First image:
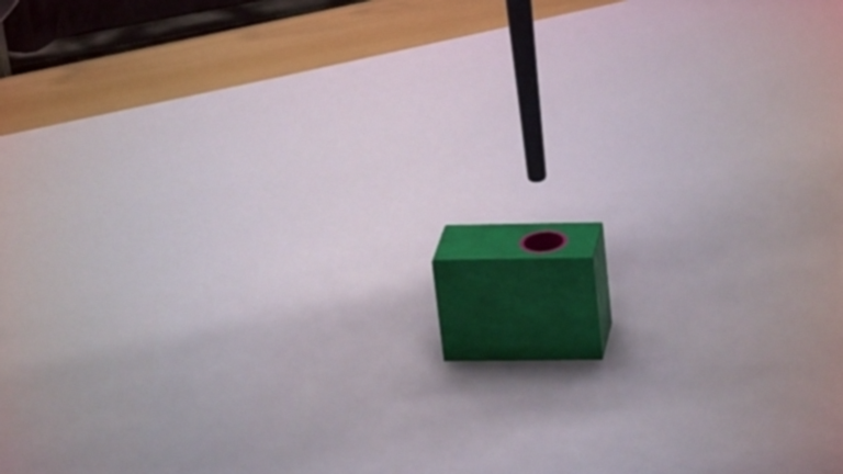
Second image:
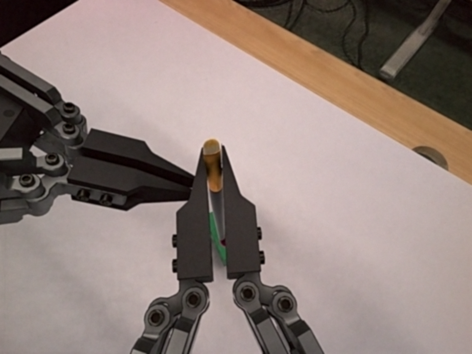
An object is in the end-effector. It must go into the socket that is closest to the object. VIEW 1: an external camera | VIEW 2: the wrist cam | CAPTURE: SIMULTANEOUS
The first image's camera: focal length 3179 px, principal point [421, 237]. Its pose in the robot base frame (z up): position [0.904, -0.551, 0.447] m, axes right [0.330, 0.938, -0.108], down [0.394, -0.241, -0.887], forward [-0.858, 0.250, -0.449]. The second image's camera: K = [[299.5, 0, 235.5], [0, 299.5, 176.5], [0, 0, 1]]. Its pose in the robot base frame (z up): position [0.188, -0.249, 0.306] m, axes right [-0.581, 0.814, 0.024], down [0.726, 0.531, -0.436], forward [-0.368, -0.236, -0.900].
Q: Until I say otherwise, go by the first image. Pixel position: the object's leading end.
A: [537, 179]

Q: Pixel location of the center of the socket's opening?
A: [543, 241]

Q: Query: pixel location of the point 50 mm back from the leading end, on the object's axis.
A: [520, 17]

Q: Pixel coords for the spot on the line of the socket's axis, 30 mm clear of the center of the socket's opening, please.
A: [533, 147]

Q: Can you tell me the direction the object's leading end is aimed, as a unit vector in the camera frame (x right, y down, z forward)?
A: [0.11, 0.88, 0.46]

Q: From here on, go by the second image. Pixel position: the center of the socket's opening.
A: [226, 240]

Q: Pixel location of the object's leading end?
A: [221, 237]

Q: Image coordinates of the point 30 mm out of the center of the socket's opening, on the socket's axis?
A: [226, 231]

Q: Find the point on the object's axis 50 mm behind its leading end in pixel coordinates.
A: [219, 219]

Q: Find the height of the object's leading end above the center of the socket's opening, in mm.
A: 22 mm

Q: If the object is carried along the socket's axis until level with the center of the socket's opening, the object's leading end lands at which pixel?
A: [222, 243]

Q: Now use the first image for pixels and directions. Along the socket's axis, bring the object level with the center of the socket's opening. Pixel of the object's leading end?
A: [544, 250]

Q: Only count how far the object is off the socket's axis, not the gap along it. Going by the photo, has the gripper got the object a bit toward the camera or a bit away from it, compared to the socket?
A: A bit toward the camera, 5 mm.

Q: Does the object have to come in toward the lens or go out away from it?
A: out

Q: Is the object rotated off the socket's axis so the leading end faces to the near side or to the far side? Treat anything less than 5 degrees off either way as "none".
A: none
